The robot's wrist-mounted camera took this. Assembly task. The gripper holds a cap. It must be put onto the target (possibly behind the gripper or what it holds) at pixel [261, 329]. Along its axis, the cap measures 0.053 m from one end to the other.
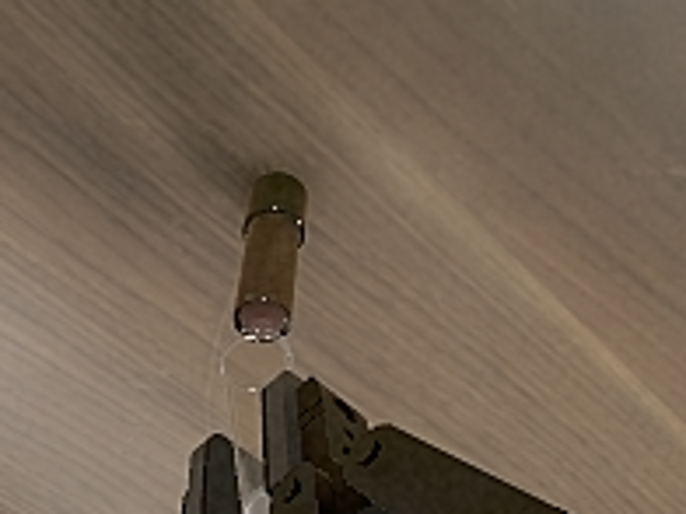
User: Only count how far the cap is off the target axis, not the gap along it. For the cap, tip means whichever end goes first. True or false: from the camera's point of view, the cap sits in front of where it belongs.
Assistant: False

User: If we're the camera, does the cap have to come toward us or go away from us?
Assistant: toward us

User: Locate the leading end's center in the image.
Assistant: (255, 356)

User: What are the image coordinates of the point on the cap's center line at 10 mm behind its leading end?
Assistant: (260, 381)

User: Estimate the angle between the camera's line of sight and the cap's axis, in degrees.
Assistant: 38.3°

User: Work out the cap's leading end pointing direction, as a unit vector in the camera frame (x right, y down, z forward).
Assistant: [-0.12, -0.61, 0.78]

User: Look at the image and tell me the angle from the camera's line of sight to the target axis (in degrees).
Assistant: 40.2°

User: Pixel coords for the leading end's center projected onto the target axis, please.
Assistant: (259, 338)

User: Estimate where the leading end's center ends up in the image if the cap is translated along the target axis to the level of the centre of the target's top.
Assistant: (256, 346)

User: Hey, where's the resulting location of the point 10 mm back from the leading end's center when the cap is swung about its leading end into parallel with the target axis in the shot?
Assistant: (251, 383)
